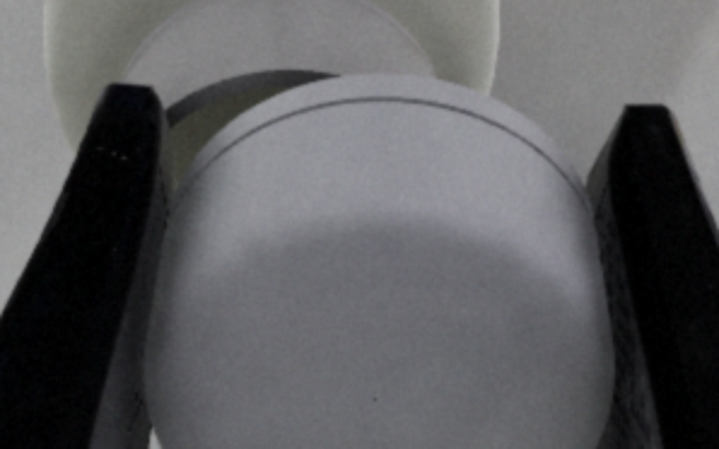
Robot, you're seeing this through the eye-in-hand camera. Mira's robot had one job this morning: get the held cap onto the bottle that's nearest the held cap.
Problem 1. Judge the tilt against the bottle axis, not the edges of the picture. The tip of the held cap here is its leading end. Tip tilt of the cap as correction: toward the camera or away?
As correction, the tip should be tilted 5.4° away from the camera.
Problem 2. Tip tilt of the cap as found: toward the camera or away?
As found, the tip is tilted 5.4° toward the camera.
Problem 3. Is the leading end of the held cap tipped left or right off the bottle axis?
right
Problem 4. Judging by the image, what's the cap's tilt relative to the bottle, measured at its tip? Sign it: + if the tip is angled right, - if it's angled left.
5.3°
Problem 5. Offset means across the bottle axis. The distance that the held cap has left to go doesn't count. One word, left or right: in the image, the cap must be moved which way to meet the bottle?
left
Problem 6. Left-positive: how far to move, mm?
8.6 mm
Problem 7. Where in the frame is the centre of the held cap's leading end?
(381, 255)
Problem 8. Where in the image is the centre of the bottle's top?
(284, 231)
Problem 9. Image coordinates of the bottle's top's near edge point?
(266, 69)
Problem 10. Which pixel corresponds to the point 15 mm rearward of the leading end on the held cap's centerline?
(380, 376)
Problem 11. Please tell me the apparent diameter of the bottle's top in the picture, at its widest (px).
364 px
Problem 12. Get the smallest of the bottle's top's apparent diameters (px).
311 px
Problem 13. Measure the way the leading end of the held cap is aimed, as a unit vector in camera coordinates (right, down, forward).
[-0.03, -0.44, 0.90]
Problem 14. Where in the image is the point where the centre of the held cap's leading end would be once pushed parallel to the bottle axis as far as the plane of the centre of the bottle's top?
(377, 227)
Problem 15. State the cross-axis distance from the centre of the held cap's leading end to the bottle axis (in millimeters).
8.6 mm
